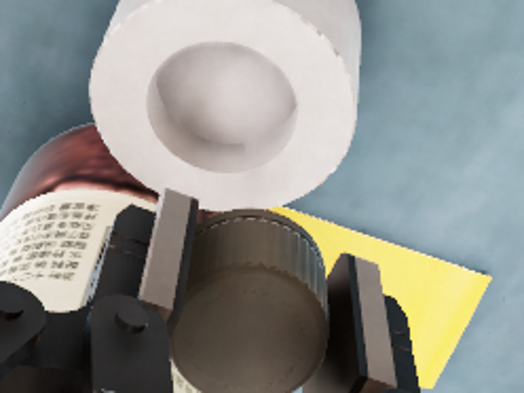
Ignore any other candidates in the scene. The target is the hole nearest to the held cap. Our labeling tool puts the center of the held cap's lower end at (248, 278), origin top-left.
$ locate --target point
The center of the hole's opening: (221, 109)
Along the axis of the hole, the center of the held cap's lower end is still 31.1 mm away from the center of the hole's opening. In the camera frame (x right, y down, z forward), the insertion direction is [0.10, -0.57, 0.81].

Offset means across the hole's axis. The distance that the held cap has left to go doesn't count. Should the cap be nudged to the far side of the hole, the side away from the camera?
No
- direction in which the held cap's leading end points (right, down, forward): [0.01, -0.42, 0.91]
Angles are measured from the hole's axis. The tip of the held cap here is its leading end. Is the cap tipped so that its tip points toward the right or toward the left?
Its tip points toward the left.
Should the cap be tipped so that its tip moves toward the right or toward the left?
Its tip should move toward the right.
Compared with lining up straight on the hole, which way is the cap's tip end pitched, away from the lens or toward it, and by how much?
Away from the lens, 11°
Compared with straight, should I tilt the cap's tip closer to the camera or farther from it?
Closer to the camera.
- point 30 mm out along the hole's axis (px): (200, 202)
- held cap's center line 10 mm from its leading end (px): (247, 308)
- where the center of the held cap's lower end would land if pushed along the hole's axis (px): (264, 178)
